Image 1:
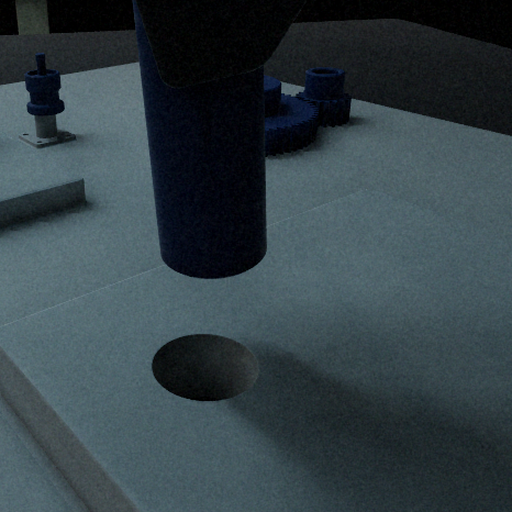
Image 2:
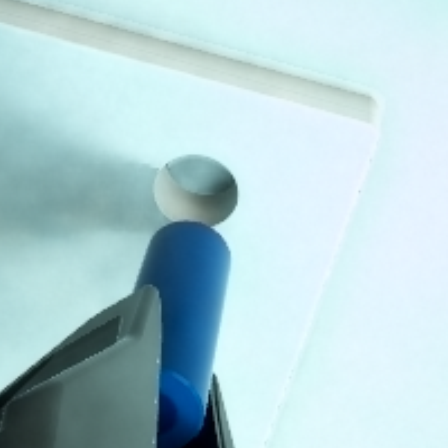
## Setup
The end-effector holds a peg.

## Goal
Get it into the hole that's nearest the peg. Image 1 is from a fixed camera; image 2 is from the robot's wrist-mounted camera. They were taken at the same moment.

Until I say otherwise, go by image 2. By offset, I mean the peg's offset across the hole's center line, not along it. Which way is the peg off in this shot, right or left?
It's off to the right.

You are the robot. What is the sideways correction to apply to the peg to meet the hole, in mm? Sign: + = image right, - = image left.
-1.7 mm

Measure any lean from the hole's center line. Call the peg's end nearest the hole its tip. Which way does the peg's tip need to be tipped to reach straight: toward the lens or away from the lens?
Toward the lens, by 6°.

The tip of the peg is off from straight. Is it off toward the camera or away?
away

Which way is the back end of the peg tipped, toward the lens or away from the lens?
Toward the lens

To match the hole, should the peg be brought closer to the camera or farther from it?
Closer

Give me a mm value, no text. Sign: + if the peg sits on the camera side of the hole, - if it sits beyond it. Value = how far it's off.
-3.0

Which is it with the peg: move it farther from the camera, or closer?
Move it closer to the camera, 3.0 mm.
